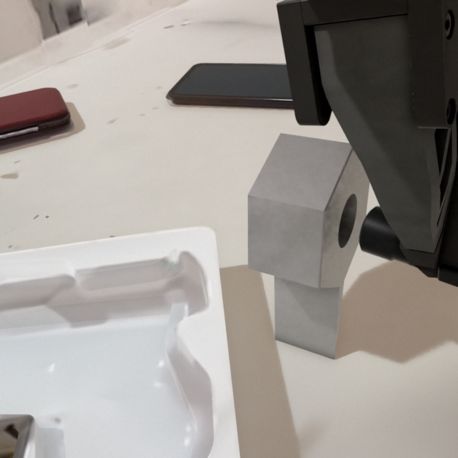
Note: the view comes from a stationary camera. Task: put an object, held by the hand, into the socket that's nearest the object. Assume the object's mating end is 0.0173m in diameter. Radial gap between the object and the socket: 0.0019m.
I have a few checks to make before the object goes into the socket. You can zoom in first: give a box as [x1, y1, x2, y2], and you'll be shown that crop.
[320, 180, 420, 280]
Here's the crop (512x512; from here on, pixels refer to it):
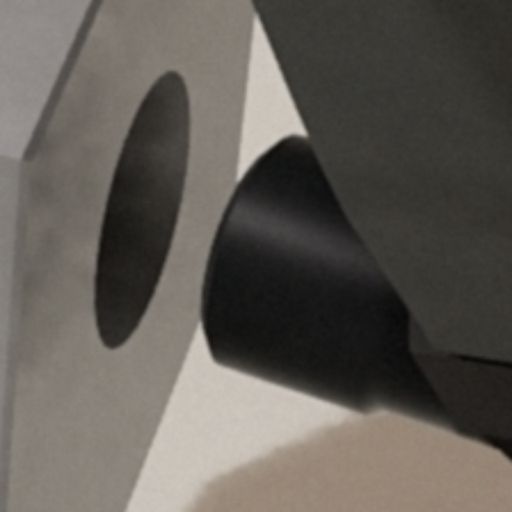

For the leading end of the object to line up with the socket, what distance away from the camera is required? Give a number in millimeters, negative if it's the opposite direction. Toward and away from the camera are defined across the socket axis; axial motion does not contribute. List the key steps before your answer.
Leading end at [247, 247], socket at [143, 210]
Gap along the axis ≈ 9.2 mm
Pushed straight in, it lands at [123, 219]
Its miss has a component of 17.6 px towards the camera
Scale that way ≈ 3.56 px/mm
Offset = 17.6 / 3.56 = 4.9 mm
Answer: 4.9

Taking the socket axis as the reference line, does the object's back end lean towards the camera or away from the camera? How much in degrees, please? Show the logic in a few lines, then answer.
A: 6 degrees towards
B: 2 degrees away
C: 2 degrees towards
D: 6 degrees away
Leading end at [247, 247]
10 mm back along its center line: [382, 289]
If it were straight, that would be at [389, 277]
The difference has a component of 2.7 px towards the camera
At about 2.54 px/mm, that's 2.7 / 2.54 = 1.1 mm
Its back end leans asin(1.1 / 10) = 6° that way, so its leading end points away from the camera
Answer: A

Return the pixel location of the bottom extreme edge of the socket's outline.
[111, 350]

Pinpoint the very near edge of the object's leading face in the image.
[207, 237]

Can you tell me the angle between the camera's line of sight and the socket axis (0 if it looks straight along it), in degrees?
75 degrees

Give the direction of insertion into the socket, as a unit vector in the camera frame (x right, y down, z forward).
[-0.87, -0.22, 0.45]

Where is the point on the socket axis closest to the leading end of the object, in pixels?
[265, 237]

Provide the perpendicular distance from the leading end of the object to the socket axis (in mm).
5.0 mm
